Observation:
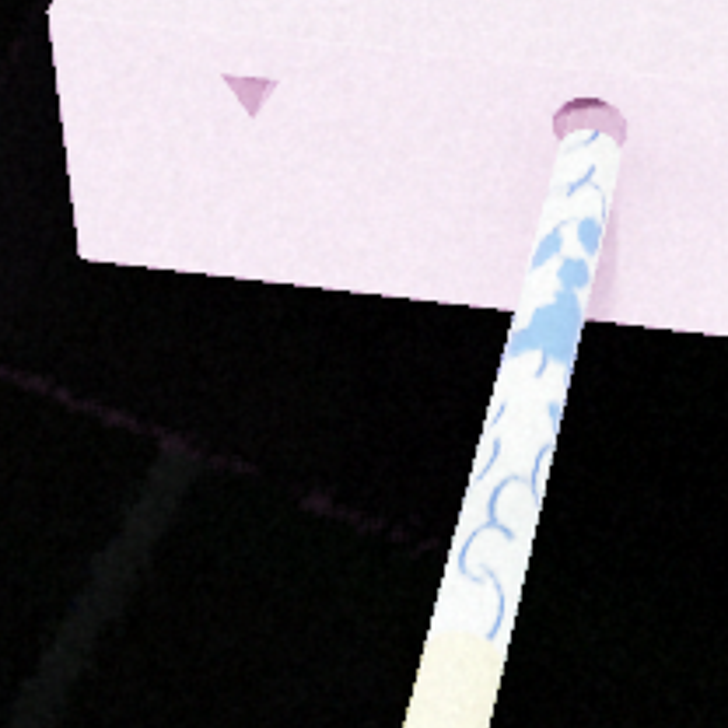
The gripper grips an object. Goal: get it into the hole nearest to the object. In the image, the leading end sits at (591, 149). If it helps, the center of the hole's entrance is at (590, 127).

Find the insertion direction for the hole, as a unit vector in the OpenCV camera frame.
[0.19, -0.59, 0.78]
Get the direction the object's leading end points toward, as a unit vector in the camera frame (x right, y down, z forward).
[0.22, -0.59, 0.78]
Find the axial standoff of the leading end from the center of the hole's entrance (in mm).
1
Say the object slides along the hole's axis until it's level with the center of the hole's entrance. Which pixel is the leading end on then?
(592, 143)
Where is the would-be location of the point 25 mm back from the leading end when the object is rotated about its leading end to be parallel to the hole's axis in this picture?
(561, 293)
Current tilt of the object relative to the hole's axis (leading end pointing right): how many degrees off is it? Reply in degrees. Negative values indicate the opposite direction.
2
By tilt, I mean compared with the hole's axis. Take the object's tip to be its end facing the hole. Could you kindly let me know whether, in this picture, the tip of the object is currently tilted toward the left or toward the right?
The tip is tilted toward the right.
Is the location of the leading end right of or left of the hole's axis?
Right
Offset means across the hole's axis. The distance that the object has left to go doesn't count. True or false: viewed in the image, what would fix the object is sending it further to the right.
False
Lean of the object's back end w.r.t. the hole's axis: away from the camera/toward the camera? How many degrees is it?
0 deg
